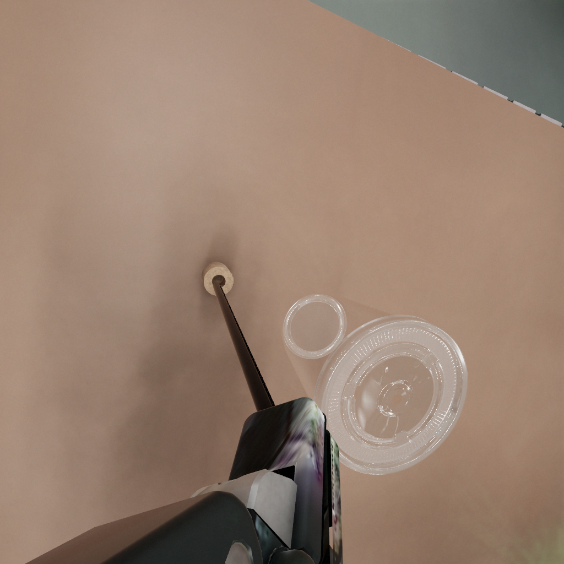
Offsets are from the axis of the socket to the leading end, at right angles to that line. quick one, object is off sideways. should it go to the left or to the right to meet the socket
to the right
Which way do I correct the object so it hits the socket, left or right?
right
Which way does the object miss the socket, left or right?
left
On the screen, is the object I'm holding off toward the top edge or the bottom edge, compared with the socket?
top
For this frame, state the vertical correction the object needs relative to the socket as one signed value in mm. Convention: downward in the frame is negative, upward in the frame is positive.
-1.3 mm
